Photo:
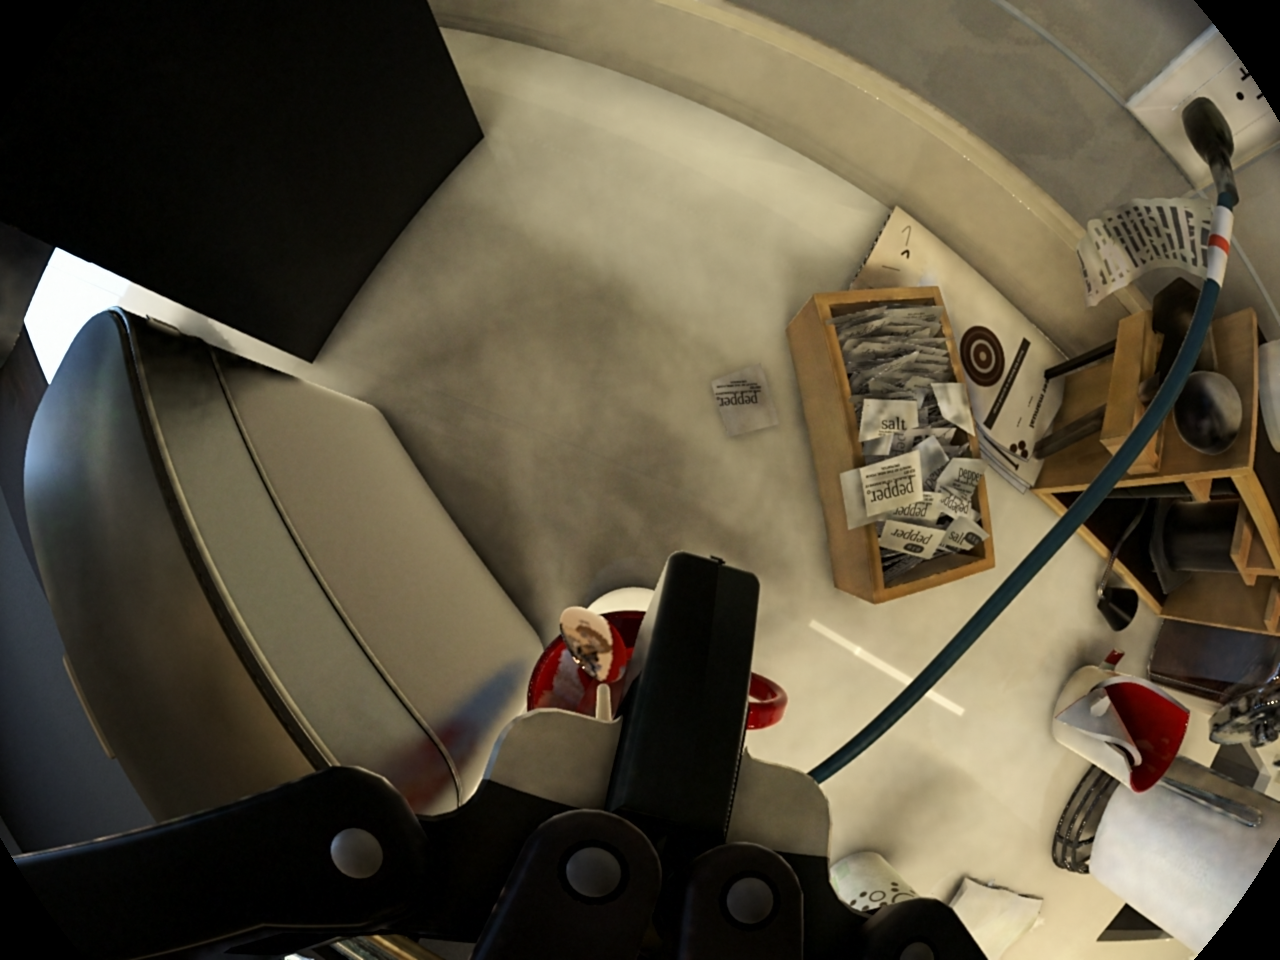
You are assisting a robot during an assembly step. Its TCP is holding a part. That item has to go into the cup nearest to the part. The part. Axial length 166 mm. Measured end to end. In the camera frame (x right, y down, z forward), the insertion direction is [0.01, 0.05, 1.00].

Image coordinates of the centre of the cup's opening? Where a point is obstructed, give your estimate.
[631, 712]
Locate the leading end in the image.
[603, 688]
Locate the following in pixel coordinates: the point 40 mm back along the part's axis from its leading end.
[603, 713]
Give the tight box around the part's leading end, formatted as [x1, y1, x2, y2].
[597, 683, 609, 694]
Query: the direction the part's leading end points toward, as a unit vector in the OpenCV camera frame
[-0.07, 0.20, 0.98]
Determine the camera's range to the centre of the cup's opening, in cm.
22.1 cm
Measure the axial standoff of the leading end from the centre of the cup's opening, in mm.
7 mm
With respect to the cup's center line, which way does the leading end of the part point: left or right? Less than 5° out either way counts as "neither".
neither
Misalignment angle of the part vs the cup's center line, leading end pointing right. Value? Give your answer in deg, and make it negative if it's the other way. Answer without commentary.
-3
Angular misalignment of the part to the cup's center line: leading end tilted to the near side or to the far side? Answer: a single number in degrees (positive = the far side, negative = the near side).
9
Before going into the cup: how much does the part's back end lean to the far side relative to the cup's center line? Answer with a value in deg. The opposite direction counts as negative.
-9
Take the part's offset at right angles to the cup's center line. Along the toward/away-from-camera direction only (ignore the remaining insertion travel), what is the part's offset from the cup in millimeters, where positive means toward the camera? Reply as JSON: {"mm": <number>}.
{"mm": 12}
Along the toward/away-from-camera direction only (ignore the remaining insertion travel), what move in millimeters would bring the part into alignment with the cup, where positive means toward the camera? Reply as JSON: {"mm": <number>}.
{"mm": -12}
